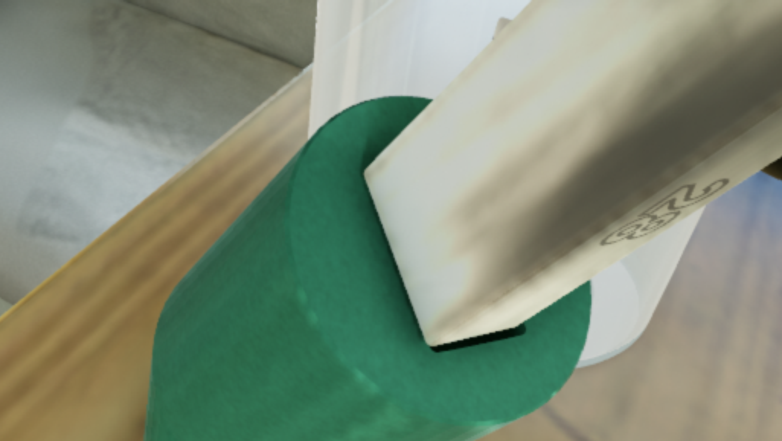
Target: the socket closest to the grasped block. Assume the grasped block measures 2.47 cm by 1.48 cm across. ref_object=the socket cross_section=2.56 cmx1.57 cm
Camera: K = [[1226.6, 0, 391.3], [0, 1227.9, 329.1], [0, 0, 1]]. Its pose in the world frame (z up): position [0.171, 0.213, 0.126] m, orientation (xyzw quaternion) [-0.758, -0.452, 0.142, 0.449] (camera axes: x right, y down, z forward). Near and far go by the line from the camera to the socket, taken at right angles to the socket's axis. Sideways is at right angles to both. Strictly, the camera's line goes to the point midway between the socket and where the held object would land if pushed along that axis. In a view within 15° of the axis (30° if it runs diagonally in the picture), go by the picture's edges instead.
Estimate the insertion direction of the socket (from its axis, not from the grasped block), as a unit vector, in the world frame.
[-0.58, 0.00, -0.81]

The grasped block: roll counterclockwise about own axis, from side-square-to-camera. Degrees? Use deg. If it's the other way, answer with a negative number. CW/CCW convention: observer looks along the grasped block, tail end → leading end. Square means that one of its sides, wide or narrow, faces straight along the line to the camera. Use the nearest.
-23

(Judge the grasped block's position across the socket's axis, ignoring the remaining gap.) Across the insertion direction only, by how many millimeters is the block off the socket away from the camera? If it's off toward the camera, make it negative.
-2.4 mm

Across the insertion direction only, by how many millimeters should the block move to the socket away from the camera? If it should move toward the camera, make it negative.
+2.4 mm

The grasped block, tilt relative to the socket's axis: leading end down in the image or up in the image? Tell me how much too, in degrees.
down, 1 degree

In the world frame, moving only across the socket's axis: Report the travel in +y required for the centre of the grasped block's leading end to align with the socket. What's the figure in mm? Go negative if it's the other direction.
2.7

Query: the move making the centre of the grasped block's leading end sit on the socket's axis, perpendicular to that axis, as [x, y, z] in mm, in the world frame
[0.1, 2.7, -0.1]

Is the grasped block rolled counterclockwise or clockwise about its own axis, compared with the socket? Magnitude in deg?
counterclockwise, 1 degree

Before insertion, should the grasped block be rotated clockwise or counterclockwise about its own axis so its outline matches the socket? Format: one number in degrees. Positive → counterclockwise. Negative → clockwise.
-1

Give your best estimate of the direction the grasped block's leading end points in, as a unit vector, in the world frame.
[-0.57, 0.01, -0.82]
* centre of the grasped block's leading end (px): [438, 250]
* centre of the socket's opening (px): [449, 252]
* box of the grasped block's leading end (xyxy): [359, 159, 516, 349]
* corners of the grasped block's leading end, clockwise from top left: [359, 171], [451, 159], [516, 327], [425, 349]
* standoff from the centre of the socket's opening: 1.4 mm
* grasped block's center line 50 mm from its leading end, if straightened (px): [703, 48]
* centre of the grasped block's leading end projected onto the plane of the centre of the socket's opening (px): [433, 254]
